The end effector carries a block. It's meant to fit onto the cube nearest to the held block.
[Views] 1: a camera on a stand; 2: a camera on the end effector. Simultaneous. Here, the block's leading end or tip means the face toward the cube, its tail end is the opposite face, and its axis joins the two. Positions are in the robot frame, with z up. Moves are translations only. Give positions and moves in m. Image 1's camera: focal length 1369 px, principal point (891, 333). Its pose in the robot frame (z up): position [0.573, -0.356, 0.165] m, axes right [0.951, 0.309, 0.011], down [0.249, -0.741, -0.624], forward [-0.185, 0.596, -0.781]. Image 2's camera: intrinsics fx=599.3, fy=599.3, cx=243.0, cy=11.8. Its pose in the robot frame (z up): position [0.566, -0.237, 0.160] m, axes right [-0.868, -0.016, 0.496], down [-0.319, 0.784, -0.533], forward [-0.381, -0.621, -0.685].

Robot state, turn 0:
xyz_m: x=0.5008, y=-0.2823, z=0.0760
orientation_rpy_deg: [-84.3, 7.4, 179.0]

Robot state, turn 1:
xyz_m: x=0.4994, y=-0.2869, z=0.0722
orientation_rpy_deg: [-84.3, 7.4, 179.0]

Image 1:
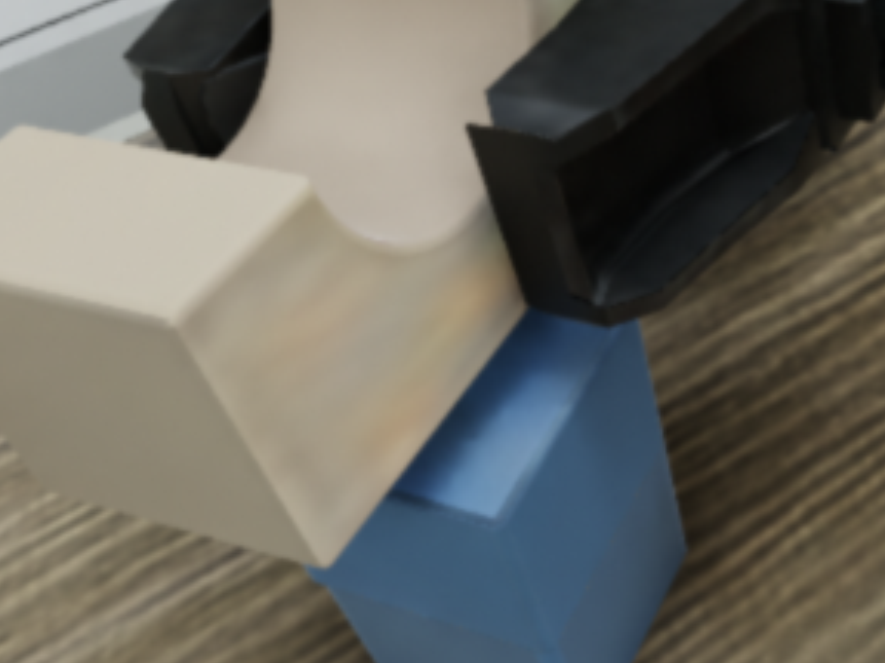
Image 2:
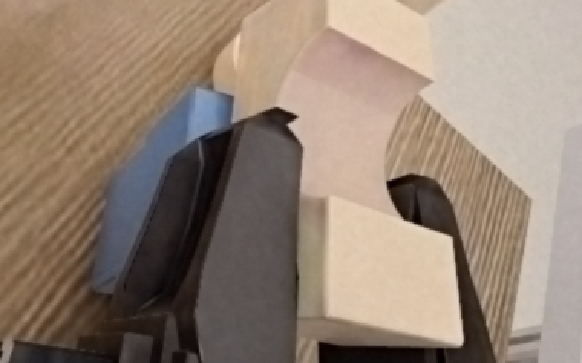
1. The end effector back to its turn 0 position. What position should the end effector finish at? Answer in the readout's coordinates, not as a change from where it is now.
x=0.5008, y=-0.2823, z=0.0760
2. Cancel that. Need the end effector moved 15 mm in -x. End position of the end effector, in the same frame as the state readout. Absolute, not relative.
x=0.4844, y=-0.2869, z=0.0722
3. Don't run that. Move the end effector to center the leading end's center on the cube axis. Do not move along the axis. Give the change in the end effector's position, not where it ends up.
x=0.0052, y=-0.0028, z=0.0000
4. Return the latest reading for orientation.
[-84.3, 7.4, 179.0]
